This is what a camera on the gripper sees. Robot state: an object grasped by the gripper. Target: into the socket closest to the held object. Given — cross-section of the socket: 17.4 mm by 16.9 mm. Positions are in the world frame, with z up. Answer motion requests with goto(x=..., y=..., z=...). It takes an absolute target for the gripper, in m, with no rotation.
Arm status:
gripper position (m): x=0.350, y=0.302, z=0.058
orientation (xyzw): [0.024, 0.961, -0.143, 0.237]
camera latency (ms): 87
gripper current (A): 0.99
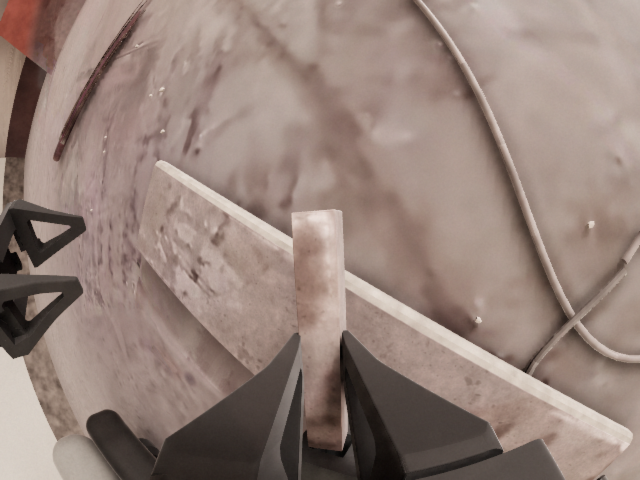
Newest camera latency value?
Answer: 87 ms
